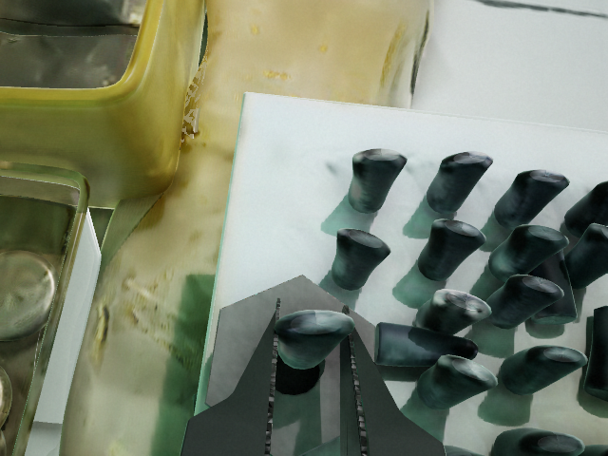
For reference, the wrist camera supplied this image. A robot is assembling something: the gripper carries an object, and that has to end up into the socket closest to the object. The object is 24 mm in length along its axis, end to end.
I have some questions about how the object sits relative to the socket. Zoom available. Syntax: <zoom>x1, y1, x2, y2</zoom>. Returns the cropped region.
<zoom>240, 270, 390, 420</zoom>
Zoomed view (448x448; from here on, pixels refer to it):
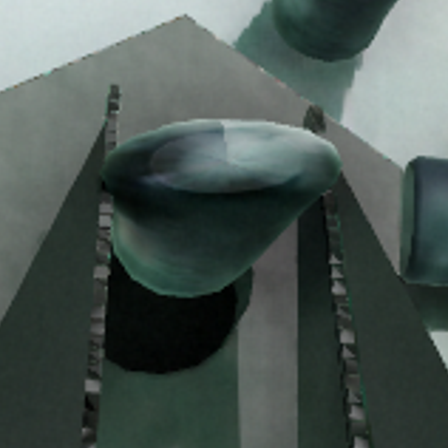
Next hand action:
Tilt the object's back end 3° to the left, pivoting on its lower end. Move the object 1.8 mm to the left and 3.9 mm toward the bottom of the picture. Then slide it straight in.
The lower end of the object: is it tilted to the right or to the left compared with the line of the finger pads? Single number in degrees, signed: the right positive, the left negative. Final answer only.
-1
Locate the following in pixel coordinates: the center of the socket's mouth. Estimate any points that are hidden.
(157, 279)
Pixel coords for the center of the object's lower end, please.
(184, 219)
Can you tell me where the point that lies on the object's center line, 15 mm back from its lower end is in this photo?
(207, 188)
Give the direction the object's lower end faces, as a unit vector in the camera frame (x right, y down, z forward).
[-0.10, 0.33, 0.94]
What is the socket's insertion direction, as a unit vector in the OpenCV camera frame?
[-0.05, 0.36, 0.93]
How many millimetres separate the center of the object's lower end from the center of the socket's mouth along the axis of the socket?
Hard to tell when looking along the axis: probably 0 to 11 mm. A look from the side would help.
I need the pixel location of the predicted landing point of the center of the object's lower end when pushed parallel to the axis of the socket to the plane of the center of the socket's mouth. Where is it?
(182, 225)
